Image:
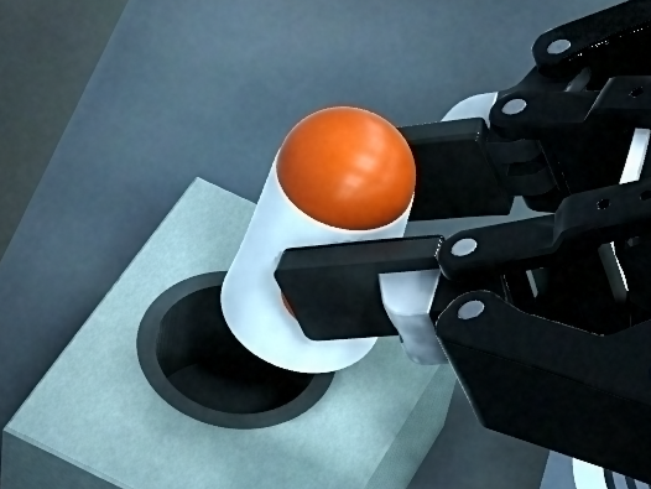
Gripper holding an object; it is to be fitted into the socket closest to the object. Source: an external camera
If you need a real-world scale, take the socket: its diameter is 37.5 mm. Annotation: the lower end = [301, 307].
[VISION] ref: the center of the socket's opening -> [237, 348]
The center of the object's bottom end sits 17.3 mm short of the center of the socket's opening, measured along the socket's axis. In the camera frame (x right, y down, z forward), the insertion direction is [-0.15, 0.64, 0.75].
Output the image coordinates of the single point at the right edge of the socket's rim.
[318, 361]
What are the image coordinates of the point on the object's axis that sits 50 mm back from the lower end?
[351, 158]
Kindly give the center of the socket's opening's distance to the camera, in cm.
56.0 cm
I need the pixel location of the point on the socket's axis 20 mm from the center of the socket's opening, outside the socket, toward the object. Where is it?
[246, 292]
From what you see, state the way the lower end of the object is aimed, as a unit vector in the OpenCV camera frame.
[-0.23, 0.63, 0.74]
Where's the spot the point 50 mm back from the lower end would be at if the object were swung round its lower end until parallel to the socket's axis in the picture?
[329, 155]
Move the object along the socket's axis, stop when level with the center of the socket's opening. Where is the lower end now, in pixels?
[292, 355]
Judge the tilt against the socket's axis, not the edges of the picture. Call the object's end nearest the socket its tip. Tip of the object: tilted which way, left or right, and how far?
5° to the left
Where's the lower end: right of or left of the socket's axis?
right
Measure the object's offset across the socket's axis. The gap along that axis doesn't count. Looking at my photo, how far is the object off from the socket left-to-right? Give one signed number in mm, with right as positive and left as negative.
+12.6 mm
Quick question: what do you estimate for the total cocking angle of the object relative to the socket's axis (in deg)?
5 degrees
